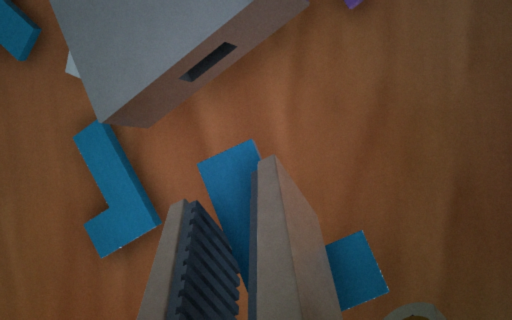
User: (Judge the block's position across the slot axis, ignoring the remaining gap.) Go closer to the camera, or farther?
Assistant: Closer.
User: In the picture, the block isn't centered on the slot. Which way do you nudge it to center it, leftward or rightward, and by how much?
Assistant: Rightward, 5 mm
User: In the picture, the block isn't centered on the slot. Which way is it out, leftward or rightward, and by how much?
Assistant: Leftward, 5 mm
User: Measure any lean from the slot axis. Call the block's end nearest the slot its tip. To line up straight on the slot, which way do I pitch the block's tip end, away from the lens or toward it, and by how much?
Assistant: Away from the lens, 3.9°
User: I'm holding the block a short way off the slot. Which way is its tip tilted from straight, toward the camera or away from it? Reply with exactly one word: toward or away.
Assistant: toward
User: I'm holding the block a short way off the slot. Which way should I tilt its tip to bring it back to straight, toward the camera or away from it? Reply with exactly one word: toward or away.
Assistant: away
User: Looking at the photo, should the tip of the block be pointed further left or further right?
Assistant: It should be pointed further left.
